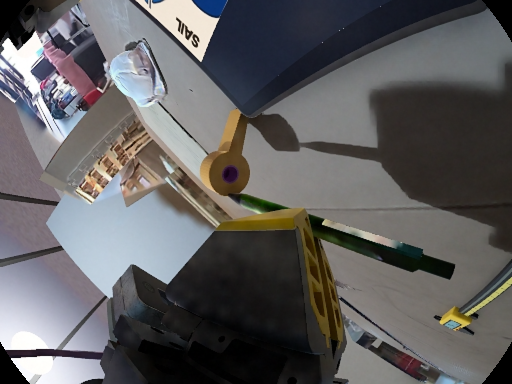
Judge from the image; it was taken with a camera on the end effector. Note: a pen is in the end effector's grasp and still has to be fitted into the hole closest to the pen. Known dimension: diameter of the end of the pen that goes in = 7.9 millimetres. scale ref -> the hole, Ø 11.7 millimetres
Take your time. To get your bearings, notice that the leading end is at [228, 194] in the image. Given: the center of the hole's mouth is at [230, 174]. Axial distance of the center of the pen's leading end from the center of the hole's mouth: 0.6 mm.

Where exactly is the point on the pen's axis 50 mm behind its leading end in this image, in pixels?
[272, 210]

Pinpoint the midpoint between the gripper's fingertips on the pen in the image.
[297, 216]

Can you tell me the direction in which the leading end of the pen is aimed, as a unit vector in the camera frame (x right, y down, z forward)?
[-0.61, -0.17, 0.77]

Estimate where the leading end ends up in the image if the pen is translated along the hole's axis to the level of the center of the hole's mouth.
[228, 194]

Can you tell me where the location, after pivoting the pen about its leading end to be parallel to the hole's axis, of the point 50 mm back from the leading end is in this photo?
[265, 213]

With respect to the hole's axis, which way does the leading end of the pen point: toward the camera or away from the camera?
toward

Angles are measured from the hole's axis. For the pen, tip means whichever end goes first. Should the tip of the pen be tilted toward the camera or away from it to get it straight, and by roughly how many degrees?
Away from the camera, 5°

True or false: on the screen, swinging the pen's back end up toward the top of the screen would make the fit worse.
True

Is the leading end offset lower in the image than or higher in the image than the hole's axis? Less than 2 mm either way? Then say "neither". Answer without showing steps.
lower

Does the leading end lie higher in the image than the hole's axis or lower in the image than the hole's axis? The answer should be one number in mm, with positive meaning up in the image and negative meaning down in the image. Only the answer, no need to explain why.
-15
